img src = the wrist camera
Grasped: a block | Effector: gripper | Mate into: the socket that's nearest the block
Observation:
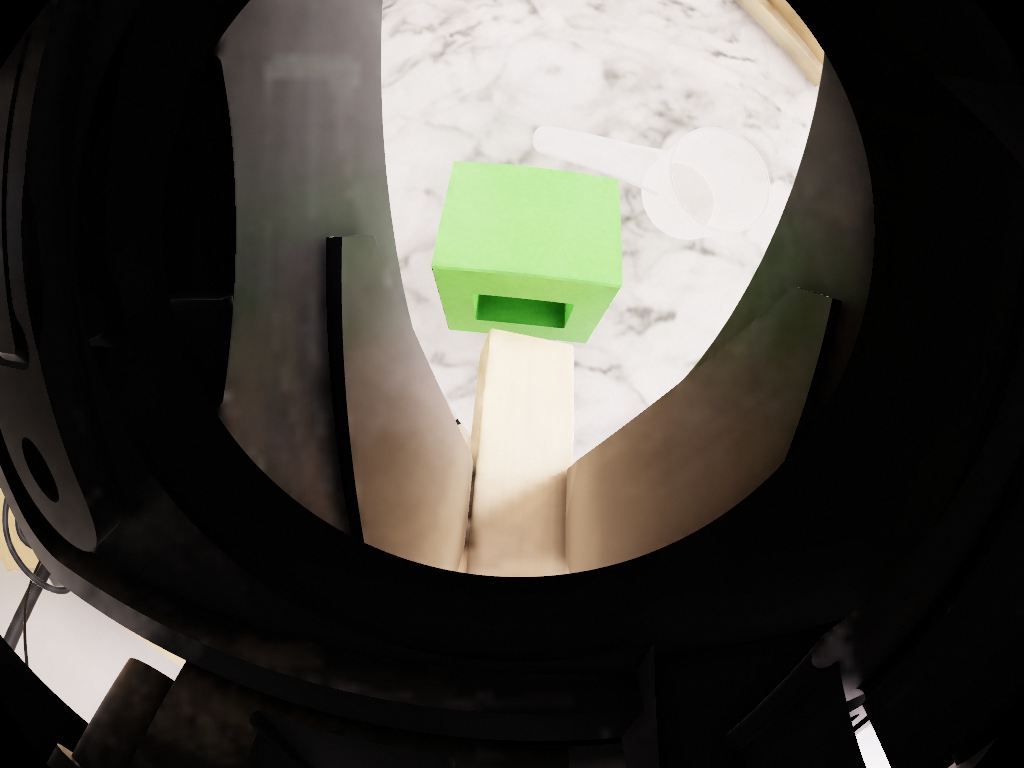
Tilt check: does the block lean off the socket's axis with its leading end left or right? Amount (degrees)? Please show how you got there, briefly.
Leading end at x=525, y=348
50 mm back along its center line: x=515, y=518
If it were straight, that would be at x=510, y=519
The difference has a component of 4.5 px right
At about 3.77 px/mm, that's 4.5 / 3.77 = 1.2 mm
Its tail end leans asin(1.2 / 50) = 1° that way, so its leading end points left
Final answer: Left, 1°

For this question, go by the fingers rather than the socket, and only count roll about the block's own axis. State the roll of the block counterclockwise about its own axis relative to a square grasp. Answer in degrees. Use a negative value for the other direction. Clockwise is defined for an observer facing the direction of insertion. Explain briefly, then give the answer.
Across its leading end, its midline runs from x=484, y=340 to x=564, y=356
Square in the fingers, that would run from x=484, y=345 to x=567, y=351
So it's rolled about 12° clockwise
Final answer: -12

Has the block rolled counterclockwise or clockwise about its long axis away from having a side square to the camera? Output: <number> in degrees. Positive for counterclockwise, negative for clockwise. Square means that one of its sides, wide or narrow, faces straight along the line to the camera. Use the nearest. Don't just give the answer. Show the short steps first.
Across its leading end, its midline runs from x=484, y=340 to x=564, y=356
Square to the camera, that would run from x=484, y=346 to x=567, y=350
So it's rolled about 15° clockwise
Final answer: -15

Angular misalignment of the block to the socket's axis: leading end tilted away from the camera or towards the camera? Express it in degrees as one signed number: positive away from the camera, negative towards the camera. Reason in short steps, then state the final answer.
If it were straight, the block would be seen about 71° from end-on
It's seen about 58° from end-on
Its tail end leans 71 - 58 = 13° towards the camera, so its leading end points away from the camera
Final answer: 13

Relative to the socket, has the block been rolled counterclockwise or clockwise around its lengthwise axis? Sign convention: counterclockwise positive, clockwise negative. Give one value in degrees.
-12

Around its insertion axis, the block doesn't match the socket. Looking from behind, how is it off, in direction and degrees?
Clockwise by 12°
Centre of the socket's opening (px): x=521, y=312
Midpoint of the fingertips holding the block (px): x=513, y=484
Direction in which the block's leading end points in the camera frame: [0.06, -0.89, 0.45]
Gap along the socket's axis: 11.6 mm
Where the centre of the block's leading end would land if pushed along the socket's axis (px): x=528, y=313
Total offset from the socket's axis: 2.2 mm
